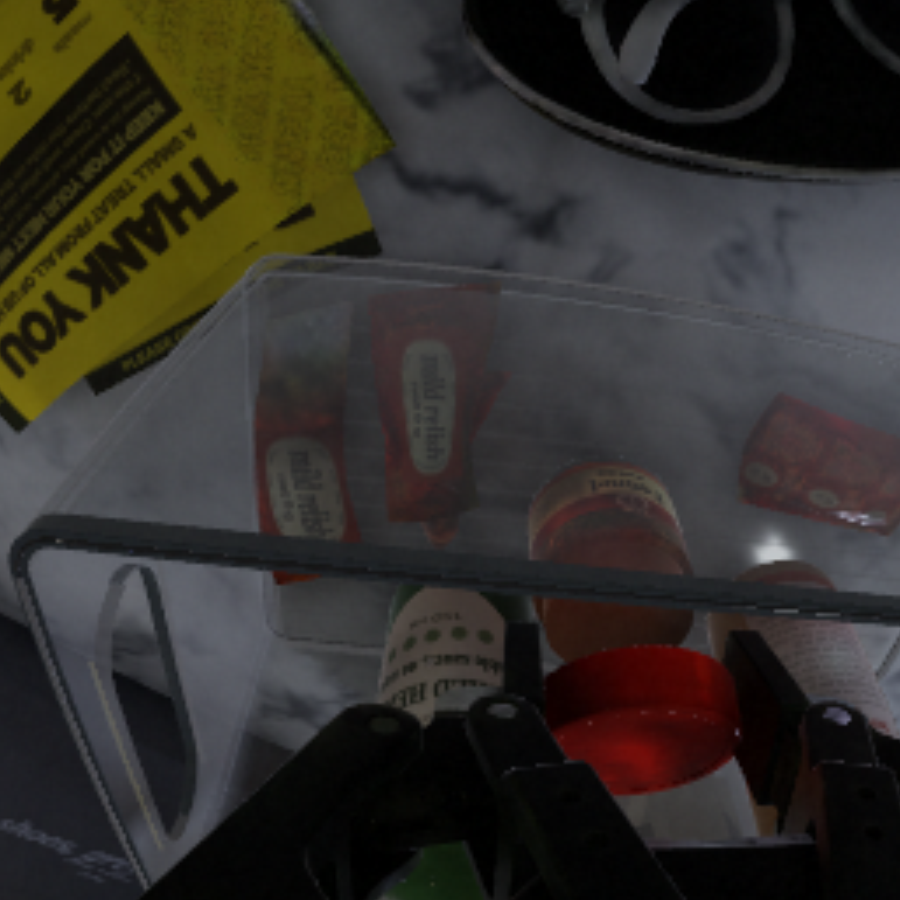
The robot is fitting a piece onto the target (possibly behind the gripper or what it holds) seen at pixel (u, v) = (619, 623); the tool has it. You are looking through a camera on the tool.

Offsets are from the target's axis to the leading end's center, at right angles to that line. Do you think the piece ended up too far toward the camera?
Yes
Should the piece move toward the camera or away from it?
away
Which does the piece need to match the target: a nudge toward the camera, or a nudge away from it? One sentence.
It needs a nudge away from the camera.
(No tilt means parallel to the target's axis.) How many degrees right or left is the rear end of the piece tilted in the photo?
3° left.
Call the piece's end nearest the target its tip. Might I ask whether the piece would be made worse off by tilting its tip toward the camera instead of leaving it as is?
Yes
